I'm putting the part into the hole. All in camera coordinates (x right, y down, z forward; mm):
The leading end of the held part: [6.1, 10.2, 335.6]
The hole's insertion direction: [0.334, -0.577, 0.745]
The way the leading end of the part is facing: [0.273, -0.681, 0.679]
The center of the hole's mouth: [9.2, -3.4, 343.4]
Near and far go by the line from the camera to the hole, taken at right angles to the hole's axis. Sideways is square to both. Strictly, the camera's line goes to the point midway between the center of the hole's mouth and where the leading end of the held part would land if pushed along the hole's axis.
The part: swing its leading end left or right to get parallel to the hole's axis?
Right
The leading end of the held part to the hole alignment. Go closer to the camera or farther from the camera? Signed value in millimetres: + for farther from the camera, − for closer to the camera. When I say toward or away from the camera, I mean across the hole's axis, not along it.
-4.8
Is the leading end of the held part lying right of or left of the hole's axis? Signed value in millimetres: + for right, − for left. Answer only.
3.9
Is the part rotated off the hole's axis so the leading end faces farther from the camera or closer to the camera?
Closer
